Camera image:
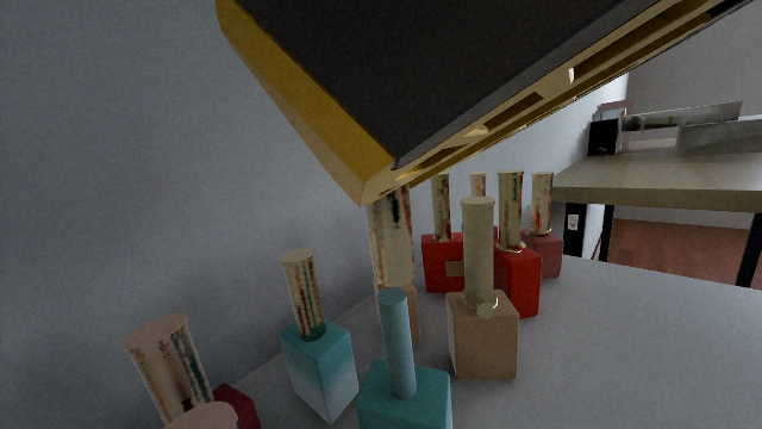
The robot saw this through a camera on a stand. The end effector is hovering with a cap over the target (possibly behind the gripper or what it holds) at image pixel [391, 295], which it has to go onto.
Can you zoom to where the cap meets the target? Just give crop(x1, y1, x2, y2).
crop(350, 170, 500, 320)
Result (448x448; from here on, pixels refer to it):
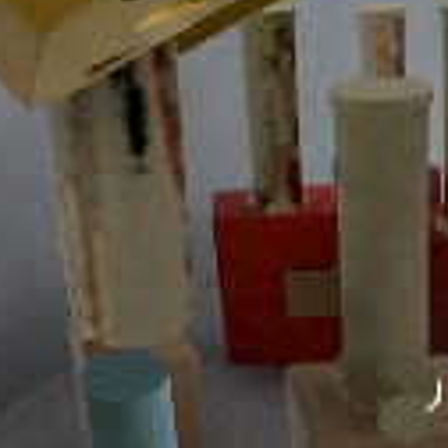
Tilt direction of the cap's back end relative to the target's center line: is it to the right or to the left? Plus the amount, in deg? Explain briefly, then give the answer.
Bottom at [133, 313]
20 mm back along its center line: [113, 127]
If it were straight, that would be at [110, 127]
The difference has a component of 2.8 px to the right
At about 10.47 px/mm, that's 2.8 / 10.47 = 0.3 mm
Its back end leans asin(0.3 / 20) = 1° that way, so its bottom points to the left
Answer: Right, 1 degree
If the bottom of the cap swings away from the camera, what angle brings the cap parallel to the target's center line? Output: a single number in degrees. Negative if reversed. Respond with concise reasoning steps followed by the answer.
If it were straight, the cap would be seen about 61° from end-on
It's seen about 60° from end-on
Its back end leans 61 - 60 = 1° nearer to the camera, so its bottom points further from the camera
Answer: -1
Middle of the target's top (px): [123, 373]
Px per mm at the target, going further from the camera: 5.5
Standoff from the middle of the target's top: 7.0 mm
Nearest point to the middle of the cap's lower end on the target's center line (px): [116, 314]
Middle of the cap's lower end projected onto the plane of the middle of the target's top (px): [140, 372]
